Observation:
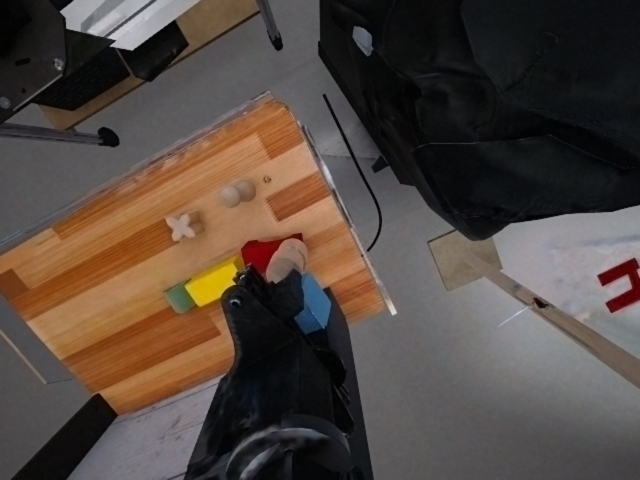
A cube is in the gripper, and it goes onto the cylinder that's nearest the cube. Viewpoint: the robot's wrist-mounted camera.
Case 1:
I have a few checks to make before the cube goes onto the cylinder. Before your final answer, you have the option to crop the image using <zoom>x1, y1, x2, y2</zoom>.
<zoom>230, 210, 360, 340</zoom>
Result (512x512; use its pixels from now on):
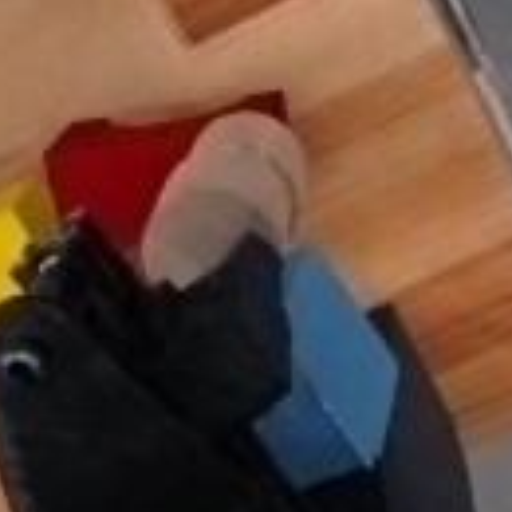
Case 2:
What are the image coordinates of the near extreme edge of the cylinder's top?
(225,190)
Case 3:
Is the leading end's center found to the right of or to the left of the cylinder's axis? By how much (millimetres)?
18 mm right
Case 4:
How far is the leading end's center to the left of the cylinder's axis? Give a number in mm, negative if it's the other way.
-18
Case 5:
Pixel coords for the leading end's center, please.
(290,331)
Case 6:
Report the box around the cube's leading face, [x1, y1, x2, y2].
[181, 236, 399, 417]
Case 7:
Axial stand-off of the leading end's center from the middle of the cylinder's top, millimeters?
24 mm
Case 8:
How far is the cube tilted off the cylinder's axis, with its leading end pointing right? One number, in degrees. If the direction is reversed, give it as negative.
6.7
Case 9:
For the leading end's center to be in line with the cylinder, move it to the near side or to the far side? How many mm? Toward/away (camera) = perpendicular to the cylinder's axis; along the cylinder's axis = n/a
1 mm to the near side
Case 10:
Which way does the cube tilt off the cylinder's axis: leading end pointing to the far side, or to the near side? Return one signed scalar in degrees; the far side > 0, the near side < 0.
-11.2
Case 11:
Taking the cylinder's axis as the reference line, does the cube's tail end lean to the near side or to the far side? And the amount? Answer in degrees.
11.2° to the far side
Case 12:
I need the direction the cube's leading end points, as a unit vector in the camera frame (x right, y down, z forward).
[0.16, -0.41, 0.90]
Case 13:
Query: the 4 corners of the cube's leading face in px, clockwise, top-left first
(181,299), (311,236), (399,363), (270,417)
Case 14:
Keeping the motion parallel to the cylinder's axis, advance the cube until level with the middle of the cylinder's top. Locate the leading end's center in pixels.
(297,278)
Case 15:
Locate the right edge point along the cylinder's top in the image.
(279,270)
